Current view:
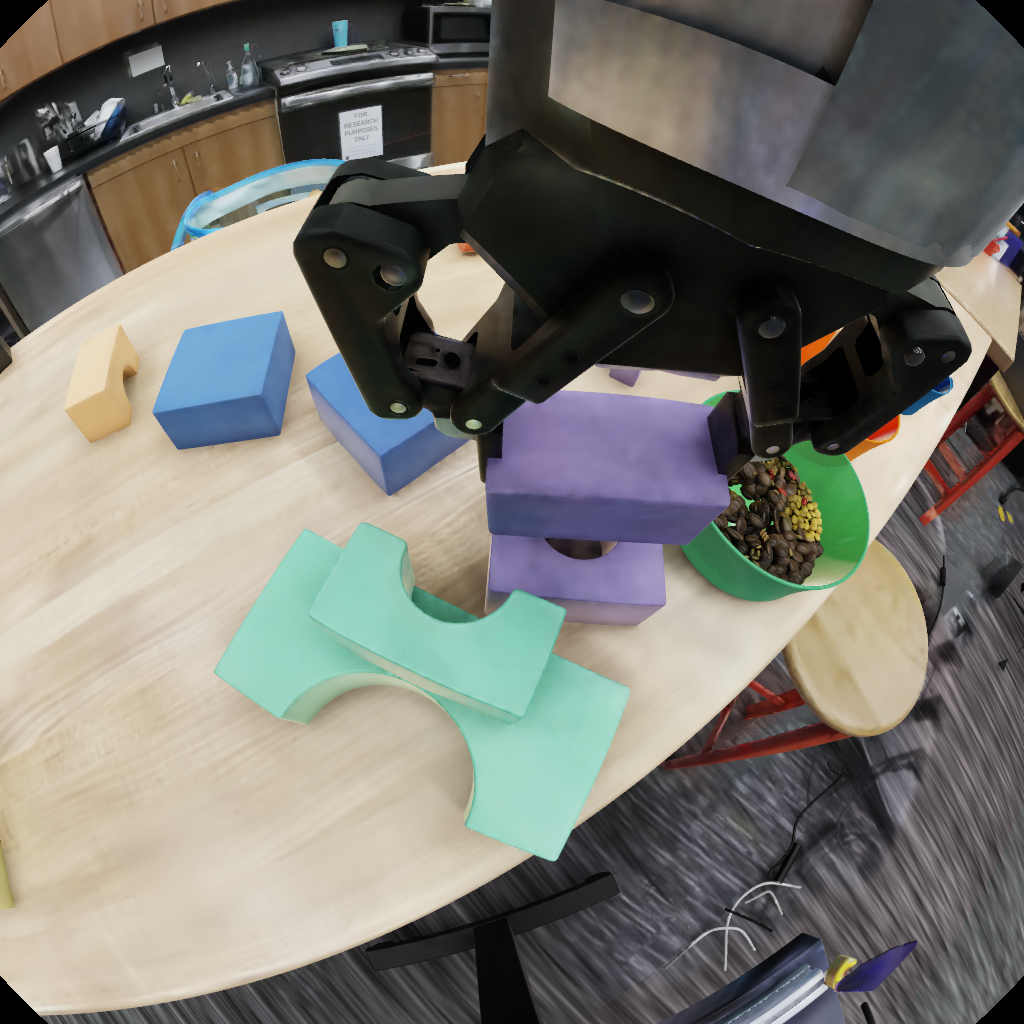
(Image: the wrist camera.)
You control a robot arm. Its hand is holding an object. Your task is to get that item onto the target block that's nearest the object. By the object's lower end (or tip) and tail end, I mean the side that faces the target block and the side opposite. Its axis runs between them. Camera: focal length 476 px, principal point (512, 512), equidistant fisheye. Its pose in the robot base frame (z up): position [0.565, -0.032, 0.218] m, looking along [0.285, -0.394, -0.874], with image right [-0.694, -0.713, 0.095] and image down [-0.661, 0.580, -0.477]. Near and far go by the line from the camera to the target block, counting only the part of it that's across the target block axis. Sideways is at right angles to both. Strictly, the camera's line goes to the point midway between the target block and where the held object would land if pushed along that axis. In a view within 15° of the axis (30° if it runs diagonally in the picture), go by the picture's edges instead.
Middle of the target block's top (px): (581, 518)
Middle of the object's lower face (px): (592, 493)
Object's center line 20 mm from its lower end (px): (603, 468)
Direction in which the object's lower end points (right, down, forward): [-0.04, 0.39, 0.92]
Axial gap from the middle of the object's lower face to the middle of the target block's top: 29.9 mm
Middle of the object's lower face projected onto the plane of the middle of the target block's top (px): (575, 528)

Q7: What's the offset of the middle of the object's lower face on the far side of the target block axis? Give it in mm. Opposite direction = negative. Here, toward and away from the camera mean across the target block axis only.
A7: -6.0

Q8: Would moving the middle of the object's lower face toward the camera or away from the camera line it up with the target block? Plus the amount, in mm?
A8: Away, 6.0 mm

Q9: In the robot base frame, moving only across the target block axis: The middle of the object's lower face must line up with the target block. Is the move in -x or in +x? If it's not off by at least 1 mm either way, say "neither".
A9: +x

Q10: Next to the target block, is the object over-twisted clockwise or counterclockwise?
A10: counterclockwise

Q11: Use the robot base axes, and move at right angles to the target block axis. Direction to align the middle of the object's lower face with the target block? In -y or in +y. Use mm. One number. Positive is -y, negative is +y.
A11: 5.7

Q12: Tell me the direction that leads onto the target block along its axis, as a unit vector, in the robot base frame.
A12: [0.00, 0.00, -1.00]

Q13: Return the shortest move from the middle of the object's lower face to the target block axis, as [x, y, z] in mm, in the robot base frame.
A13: [1.8, -5.7, 0.0]

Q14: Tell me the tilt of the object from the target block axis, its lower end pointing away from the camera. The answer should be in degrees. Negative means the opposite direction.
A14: 6.5

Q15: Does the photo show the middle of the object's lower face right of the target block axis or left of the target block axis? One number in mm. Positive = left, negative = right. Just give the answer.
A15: 0.2

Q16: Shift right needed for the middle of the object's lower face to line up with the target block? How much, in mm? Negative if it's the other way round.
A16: 0.2
